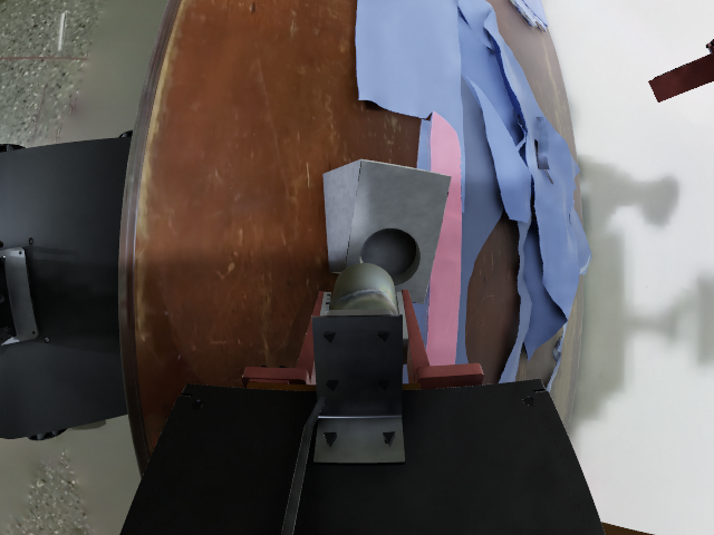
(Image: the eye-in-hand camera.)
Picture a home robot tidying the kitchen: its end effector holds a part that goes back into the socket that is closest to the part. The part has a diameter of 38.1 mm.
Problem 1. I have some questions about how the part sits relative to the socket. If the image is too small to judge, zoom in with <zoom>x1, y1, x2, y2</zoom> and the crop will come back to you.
<zoom>250, 220, 430, 400</zoom>
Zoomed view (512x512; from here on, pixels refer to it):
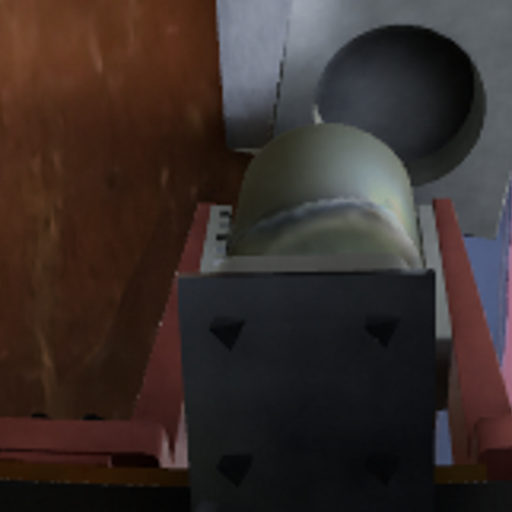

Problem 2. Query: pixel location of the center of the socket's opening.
(400, 108)

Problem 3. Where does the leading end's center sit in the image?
(326, 199)

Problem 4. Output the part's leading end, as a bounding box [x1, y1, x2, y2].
[240, 120, 410, 273]

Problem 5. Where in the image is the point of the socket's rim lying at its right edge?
(485, 98)

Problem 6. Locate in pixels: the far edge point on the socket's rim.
(409, 188)

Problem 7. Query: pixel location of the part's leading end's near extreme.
(314, 121)

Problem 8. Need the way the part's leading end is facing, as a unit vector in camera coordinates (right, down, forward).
[0.02, -0.38, 0.92]

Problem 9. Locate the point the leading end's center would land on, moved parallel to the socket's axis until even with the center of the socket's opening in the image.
(325, 187)

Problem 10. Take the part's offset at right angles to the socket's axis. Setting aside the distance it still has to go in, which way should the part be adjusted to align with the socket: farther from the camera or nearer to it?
Nearer

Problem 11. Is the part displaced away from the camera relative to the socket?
Yes

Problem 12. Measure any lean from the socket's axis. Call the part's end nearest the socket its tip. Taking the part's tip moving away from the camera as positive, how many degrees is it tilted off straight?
-3.3°

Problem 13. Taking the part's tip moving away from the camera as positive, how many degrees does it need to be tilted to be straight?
3.3°

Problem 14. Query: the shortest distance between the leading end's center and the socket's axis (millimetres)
25.2
